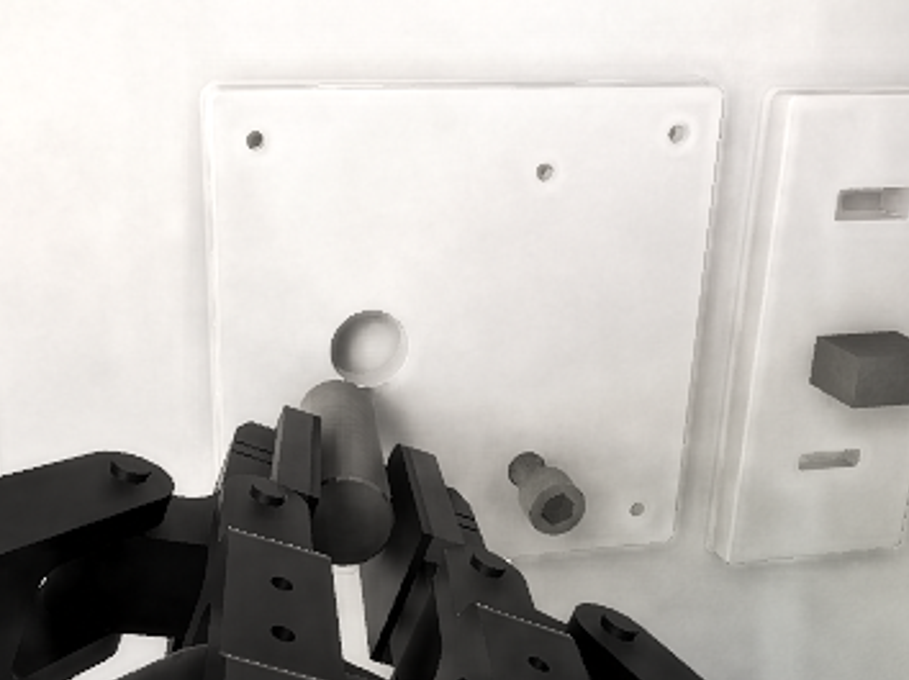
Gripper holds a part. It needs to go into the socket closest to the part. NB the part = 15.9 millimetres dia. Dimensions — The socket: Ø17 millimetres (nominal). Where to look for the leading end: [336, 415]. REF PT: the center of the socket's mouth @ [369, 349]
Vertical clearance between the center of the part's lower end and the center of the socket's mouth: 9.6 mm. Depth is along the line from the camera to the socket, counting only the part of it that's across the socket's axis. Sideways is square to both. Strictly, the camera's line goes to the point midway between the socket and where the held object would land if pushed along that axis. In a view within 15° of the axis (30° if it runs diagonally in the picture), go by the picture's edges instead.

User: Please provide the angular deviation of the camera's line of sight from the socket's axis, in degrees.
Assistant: 22.8°
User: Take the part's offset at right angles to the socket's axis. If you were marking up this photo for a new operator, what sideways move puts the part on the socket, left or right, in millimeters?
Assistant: Right, 12.8 mm
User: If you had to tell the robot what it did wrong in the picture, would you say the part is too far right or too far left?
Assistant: I'd say it's too far left.
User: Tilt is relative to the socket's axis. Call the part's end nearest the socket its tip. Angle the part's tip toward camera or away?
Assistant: toward
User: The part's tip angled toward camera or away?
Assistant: away
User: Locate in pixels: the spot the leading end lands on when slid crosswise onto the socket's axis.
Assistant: [379, 364]
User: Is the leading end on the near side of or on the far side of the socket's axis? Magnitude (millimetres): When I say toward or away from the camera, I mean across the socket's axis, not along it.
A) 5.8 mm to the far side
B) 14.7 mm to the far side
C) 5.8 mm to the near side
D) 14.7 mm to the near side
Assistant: A
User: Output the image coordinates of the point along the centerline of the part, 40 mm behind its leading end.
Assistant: [343, 498]
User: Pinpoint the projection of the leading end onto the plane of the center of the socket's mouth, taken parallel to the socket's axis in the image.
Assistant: [328, 397]
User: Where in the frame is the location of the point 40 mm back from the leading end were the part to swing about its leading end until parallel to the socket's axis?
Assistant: [376, 507]
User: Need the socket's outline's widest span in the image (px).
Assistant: 80 px
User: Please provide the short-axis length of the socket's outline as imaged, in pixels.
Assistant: 73 px
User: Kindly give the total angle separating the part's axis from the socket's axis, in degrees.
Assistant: 8.7°
